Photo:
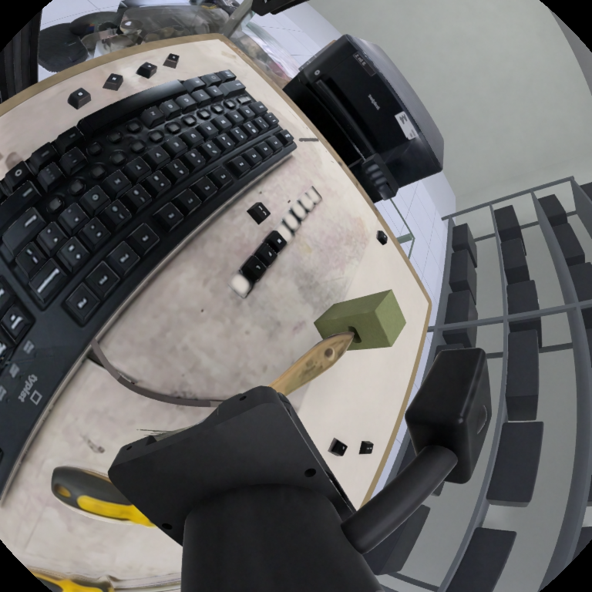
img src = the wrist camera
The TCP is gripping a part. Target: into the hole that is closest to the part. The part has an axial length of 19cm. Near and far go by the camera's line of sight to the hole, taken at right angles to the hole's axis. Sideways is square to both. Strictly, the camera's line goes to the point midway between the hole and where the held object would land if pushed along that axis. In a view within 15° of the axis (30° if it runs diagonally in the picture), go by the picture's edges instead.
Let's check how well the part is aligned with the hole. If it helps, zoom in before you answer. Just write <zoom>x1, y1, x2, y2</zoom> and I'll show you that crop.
<zoom>280, 280, 380, 380</zoom>
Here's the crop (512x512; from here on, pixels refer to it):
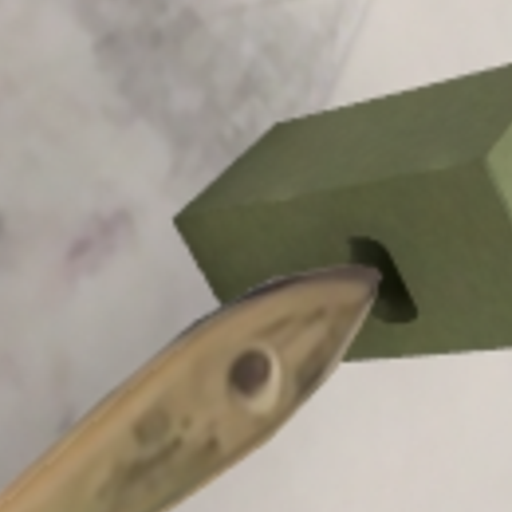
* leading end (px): (371,272)
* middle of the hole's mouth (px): (377,281)
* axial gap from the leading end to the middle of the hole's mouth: 2.1 mm
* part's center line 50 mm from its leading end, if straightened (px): (204,461)
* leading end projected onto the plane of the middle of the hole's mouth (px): (377,265)

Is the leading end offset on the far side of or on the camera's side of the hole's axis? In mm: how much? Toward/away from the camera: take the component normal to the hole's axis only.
camera's side, 3.0 mm

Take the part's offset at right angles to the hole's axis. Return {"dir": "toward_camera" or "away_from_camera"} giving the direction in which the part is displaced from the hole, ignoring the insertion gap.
{"dir": "toward_camera"}

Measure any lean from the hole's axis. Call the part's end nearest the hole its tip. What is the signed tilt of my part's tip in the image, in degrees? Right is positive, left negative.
8°

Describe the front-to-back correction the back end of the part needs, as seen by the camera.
Leaning toward the camera

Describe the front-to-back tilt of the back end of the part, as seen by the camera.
Leaning away from the camera
